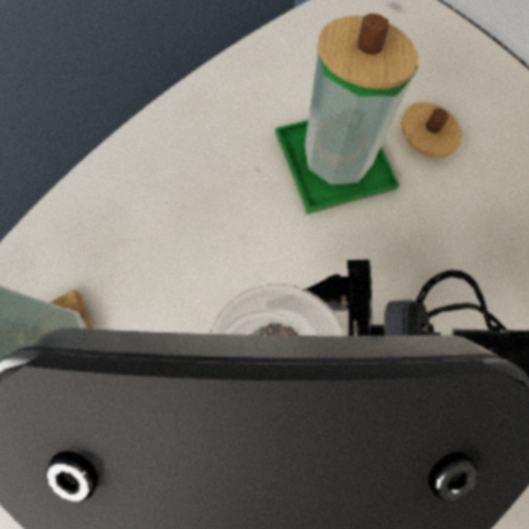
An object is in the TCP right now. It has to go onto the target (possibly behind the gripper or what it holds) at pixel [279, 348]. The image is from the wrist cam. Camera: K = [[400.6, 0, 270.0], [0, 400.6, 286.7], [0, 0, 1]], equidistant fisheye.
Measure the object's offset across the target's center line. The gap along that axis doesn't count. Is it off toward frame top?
No
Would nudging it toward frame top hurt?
No
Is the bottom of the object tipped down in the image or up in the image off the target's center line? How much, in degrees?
Unclear from this view: probably between 27.0 degrees up and 40.0 degrees down. A closer look or another angle would help.
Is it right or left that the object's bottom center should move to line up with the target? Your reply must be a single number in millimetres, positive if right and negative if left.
+8.2
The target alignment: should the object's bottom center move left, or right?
right
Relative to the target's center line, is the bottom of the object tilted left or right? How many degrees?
Unclear from this view: probably between 48.0 degrees left and 19.0 degrees right. I'd look again from closer, or from another side.
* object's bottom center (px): [263, 357]
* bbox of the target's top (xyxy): [239, 309, 319, 388]
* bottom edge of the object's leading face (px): [262, 403]
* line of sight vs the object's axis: 7.3 degrees
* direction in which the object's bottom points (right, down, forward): [-0.06, 0.06, 1.00]
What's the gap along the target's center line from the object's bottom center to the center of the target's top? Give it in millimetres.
Unclear from nearly end-on: about 0 to 18 mm. A side view would help.
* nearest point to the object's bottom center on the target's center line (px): [279, 348]
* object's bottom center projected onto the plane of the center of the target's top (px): [263, 357]
